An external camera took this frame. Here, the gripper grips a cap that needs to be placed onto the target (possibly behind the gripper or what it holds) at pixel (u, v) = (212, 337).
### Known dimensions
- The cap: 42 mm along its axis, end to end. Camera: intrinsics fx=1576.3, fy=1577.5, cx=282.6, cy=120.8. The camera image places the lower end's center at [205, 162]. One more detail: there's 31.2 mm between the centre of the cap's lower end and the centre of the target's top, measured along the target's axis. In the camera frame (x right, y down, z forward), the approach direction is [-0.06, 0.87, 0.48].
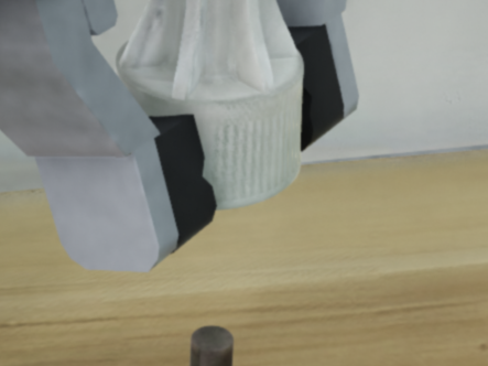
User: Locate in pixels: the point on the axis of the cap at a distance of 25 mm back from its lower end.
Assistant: [211, 11]

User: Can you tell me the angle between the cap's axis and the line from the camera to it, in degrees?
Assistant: 60°

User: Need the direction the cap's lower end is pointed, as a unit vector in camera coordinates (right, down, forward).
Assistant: [-0.06, 0.88, 0.48]

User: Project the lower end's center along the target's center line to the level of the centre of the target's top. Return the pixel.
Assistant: [198, 328]

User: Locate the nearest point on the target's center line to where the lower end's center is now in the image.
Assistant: [220, 169]

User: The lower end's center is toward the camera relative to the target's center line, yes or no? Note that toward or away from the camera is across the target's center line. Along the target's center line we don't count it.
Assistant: no

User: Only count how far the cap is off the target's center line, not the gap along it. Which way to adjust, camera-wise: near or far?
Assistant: Near.

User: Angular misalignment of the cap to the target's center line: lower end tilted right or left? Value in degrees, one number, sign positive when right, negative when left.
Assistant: 0

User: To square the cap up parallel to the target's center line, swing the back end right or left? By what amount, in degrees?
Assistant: 0°
